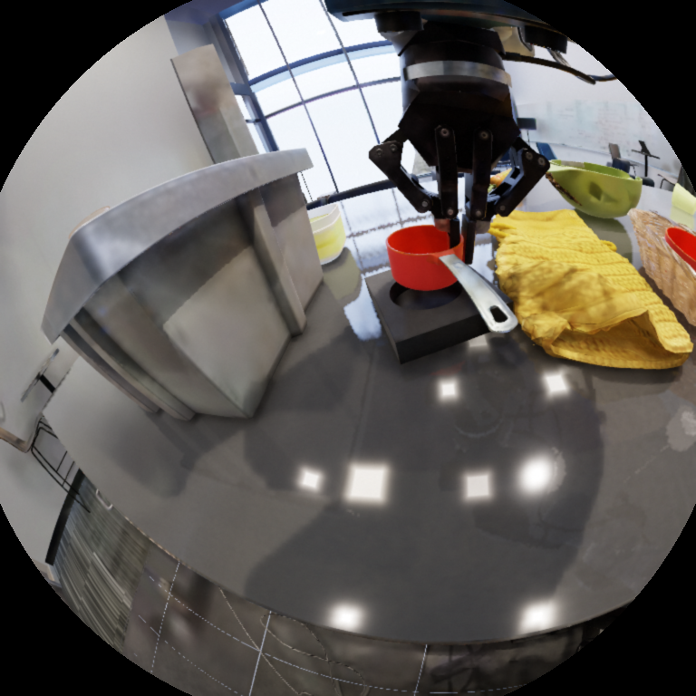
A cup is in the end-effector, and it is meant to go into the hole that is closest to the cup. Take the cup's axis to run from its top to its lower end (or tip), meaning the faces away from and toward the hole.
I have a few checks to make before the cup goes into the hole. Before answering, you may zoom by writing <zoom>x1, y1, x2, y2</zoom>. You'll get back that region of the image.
<zoom>340, 210, 480, 350</zoom>
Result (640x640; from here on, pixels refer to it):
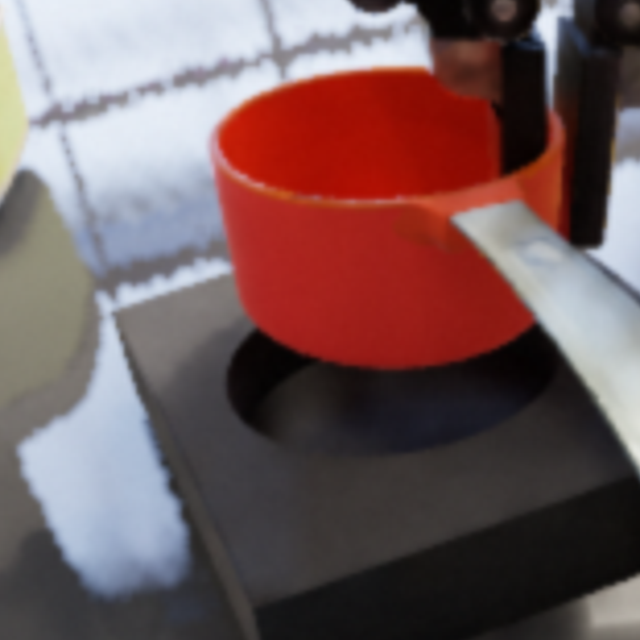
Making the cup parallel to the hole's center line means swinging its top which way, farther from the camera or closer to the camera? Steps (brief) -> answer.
If it were straight, the cup would be seen about 62° from end-on
It's seen about 60° from end-on
Its top leans 62 - 60 = 2° closer to the camera, so its lower end points farther from the camera
Answer: farther
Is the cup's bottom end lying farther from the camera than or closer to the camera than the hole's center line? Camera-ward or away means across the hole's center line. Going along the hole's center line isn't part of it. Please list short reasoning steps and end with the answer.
Lower end at (395, 286), hole at (390, 353)
Gap along the axis ≈ 10.0 mm
Pushed straight in, it lands at (402, 332)
Its miss has a component of 19.0 px farther from the camera
Scale that way ≈ 2.69 px/mm
Offset = 19.0 / 2.69 = 7.1 mm
Answer: farther
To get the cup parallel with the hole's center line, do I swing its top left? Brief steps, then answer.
Lower end at (395, 286)
30 mm back along its center line: (385, 138)
If it were straight, that would be at (368, 138)
The difference has a component of 17.1 px right
At about 5.65 px/mm, that's 17.1 / 5.65 = 3.0 mm
Its top leans asin(3.0 / 30) = 6° that way, so its lower end points left
Answer: yes
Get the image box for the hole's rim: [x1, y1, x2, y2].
[225, 272, 561, 456]
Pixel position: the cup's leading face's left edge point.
(239, 297)
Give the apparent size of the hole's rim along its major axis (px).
338
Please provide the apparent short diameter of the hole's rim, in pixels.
179
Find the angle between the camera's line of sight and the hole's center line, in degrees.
59
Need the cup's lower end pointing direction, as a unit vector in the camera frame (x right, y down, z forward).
[0.21, 0.70, 0.69]
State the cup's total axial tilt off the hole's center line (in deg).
6
